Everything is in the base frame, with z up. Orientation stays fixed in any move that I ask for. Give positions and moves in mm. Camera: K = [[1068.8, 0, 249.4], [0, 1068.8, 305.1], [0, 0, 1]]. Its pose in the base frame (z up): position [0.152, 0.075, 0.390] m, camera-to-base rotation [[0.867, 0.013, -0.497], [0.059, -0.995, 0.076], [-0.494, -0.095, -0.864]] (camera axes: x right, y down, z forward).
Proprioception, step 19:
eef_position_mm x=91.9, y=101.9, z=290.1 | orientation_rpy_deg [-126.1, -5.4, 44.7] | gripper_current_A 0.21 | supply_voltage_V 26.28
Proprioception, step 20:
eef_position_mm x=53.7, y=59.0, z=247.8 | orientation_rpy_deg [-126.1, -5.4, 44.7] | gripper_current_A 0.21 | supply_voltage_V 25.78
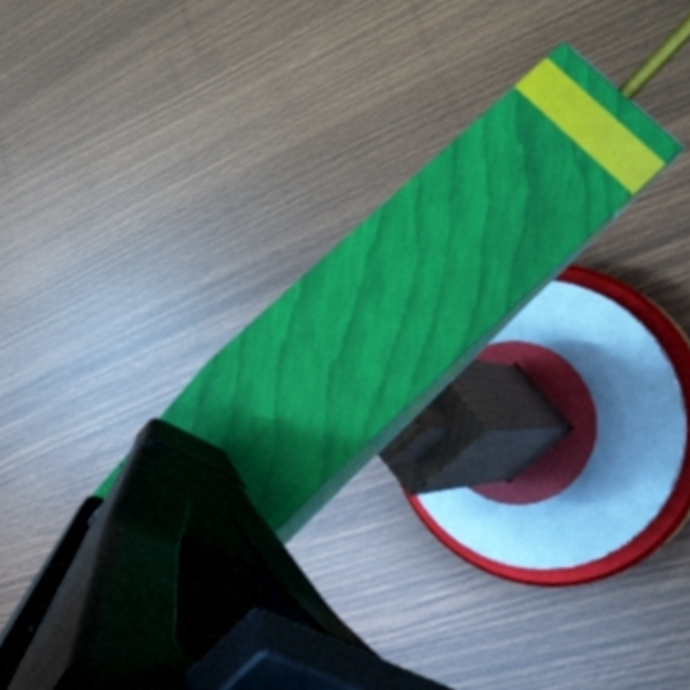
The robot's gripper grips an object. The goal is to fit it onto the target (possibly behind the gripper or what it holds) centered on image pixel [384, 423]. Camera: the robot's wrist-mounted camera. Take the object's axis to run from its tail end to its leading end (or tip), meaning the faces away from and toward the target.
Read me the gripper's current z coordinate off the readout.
247.8
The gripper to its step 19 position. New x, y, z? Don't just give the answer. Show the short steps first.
Now at x=53.7, y=59.0, z=247.8
Move by x=38.2, y=42.9, z=42.3
x: 53.7 + 38.2 = 91.9
y: 59.0 + 42.9 = 101.9
z: 247.8 + 42.3 = 290.1
Answer: x=91.9, y=101.9, z=290.1
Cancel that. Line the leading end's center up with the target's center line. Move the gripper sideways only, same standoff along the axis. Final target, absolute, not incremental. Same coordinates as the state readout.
x=55.3, y=59.5, z=247.8
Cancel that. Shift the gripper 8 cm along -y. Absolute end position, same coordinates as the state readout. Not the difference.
x=53.7, y=-21.0, z=247.8
